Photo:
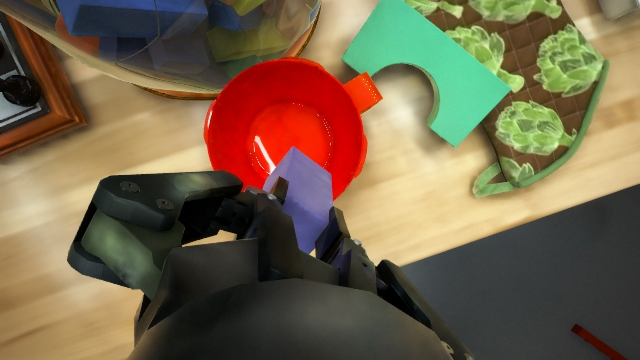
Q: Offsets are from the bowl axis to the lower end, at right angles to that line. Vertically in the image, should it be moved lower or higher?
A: Higher
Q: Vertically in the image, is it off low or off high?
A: Low
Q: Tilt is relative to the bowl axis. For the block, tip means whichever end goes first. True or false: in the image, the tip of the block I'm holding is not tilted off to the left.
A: True
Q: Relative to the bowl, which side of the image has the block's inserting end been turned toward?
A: Right
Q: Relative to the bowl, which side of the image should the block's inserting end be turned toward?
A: Left
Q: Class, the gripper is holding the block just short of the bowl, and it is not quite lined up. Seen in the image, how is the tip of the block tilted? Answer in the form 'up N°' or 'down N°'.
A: up 22°
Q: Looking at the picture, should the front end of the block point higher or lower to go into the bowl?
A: lower
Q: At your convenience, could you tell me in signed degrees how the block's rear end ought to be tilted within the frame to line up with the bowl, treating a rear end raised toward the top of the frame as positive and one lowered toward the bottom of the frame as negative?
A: +22°
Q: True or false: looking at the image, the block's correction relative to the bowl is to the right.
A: False
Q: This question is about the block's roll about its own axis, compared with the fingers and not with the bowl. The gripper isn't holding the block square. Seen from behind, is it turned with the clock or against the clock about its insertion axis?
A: It's turned with the clock.
